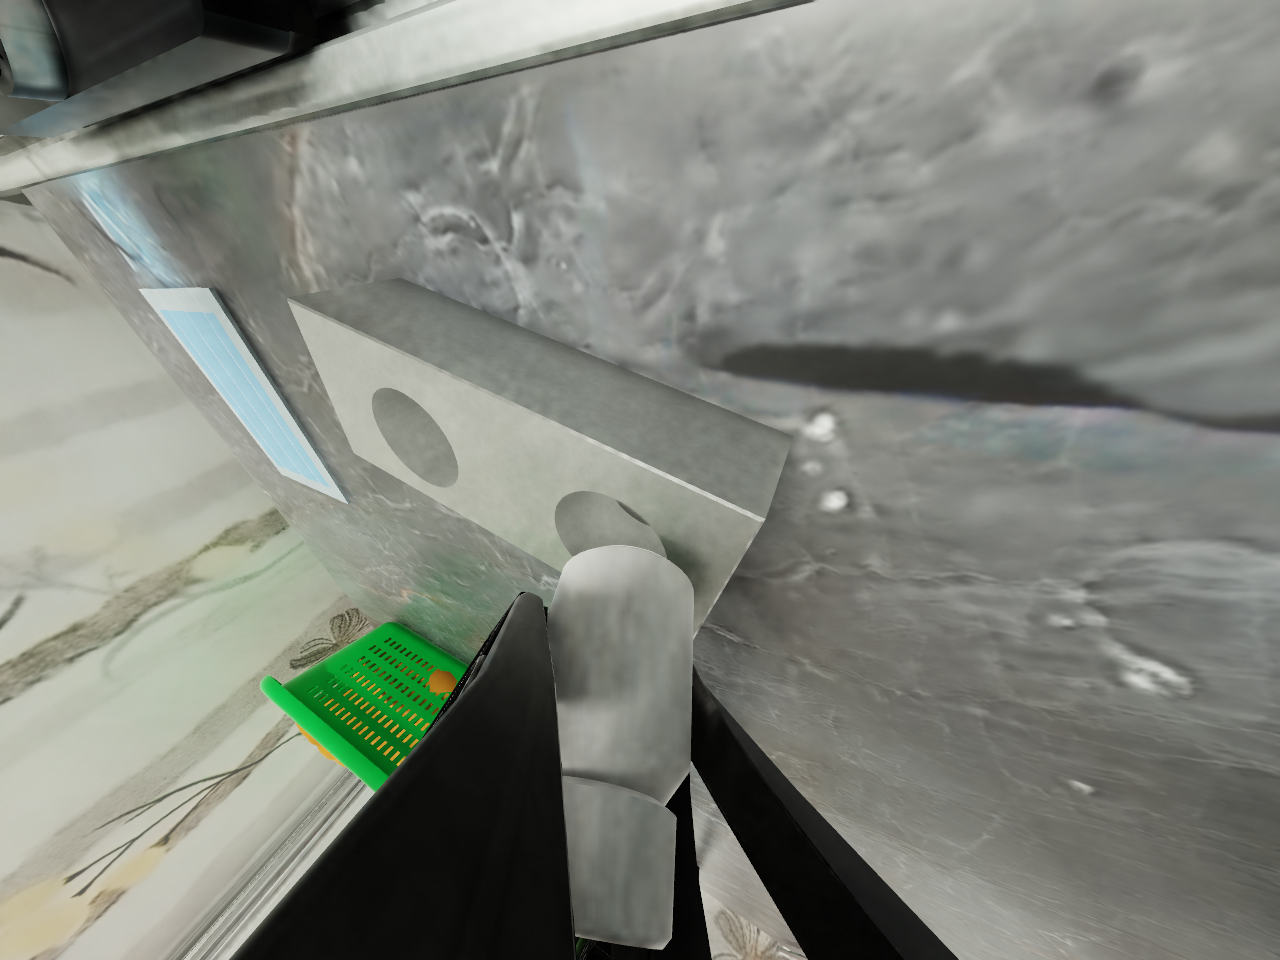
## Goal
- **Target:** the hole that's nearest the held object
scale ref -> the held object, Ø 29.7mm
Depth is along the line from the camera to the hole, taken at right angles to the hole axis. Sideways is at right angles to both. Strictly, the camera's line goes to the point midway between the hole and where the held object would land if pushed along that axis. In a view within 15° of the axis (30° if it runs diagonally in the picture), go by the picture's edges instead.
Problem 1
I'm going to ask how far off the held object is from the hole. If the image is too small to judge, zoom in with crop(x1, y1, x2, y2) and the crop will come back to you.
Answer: crop(250, 320, 890, 960)
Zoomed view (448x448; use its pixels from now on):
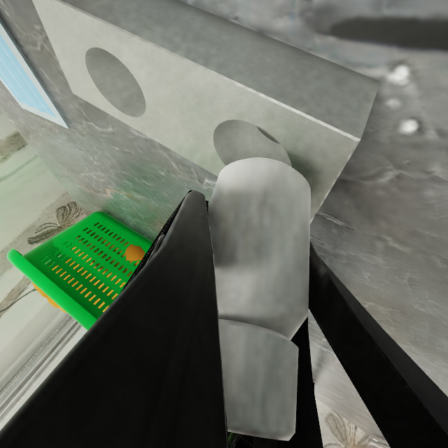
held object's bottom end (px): (264, 183)
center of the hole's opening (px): (250, 157)
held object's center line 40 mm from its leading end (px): (236, 345)
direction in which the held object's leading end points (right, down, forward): [0.13, -0.64, 0.75]
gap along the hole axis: 7 mm
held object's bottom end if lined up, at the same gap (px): (240, 171)
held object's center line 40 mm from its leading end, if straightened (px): (177, 319)
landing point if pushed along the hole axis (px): (274, 168)

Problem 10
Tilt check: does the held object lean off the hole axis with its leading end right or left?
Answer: left

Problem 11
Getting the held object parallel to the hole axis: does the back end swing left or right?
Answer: left
